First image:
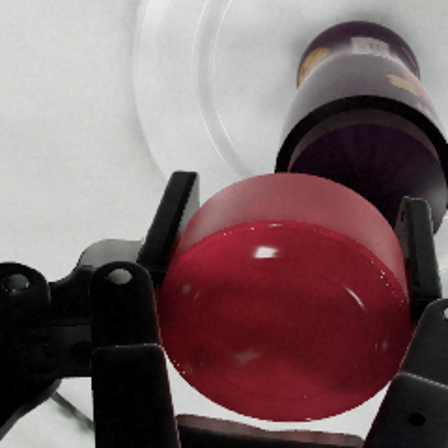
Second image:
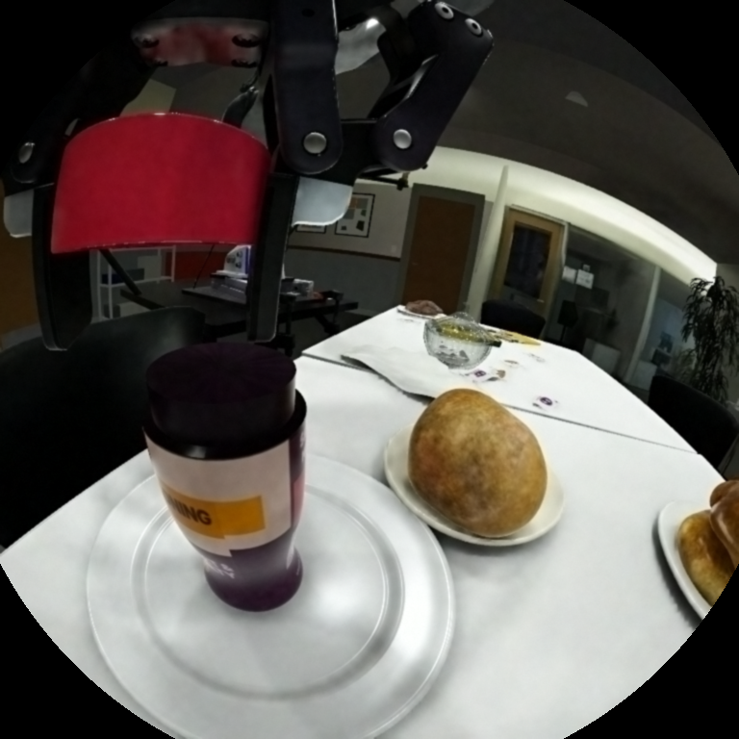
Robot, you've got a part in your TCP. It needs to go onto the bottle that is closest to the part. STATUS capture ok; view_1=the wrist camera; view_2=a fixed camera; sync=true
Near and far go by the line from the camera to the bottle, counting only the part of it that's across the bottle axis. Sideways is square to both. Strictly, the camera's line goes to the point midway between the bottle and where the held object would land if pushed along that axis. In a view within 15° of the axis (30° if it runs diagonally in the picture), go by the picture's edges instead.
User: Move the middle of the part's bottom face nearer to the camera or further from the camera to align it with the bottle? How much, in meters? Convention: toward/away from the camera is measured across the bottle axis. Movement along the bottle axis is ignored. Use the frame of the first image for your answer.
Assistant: nearer, 0.003 m

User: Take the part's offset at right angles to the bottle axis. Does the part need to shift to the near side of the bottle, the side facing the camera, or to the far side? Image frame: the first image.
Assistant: near

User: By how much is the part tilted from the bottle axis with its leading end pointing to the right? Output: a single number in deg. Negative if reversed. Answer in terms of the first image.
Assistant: -0.1

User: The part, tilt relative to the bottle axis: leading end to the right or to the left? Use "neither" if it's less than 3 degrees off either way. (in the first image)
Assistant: neither
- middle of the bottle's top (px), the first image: (365, 200)
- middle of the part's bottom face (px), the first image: (289, 275)
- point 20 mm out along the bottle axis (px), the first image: (368, 239)
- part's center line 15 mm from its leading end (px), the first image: (284, 315)
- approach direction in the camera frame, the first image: [0.07, -0.37, 0.93]
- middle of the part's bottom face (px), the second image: (154, 244)
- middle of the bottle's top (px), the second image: (220, 365)
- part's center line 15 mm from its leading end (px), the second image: (162, 180)
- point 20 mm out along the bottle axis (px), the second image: (220, 290)
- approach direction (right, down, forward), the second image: [-0.15, 0.92, 0.35]
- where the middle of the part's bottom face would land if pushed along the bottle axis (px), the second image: (158, 374)
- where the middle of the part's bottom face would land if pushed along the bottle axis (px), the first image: (298, 208)

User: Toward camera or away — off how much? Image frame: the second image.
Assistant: 2 mm toward the camera.
